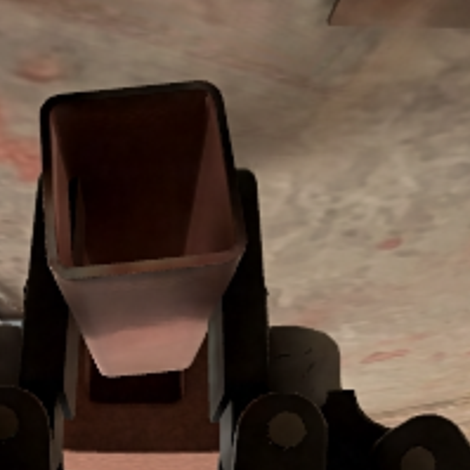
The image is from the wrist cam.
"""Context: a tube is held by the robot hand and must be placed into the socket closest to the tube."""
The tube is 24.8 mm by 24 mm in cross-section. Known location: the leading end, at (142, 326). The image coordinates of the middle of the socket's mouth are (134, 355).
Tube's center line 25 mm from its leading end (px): (141, 307)
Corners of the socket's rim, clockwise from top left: (87, 309), (182, 310), (183, 403), (83, 402)
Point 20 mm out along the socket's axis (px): (132, 332)
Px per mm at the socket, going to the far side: 3.4
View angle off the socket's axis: 18°
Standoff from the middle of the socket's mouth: 17.7 mm
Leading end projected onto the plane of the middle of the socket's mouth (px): (142, 347)
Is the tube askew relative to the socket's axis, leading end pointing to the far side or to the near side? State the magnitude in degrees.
Far side, 10°
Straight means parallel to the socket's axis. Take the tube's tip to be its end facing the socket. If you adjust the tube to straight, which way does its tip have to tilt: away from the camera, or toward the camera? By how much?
Toward the camera, 10 degrees
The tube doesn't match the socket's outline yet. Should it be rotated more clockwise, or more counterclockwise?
It should be rotated more clockwise.
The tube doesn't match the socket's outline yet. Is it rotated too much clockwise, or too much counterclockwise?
It's rotated too much counterclockwise.
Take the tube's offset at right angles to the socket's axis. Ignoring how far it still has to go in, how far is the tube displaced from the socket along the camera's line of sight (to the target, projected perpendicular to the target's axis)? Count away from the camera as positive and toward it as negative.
+2.3 mm
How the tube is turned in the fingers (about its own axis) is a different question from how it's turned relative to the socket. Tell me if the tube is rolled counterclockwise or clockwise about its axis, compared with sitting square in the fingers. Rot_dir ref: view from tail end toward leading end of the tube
Counterclockwise
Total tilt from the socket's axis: 10°
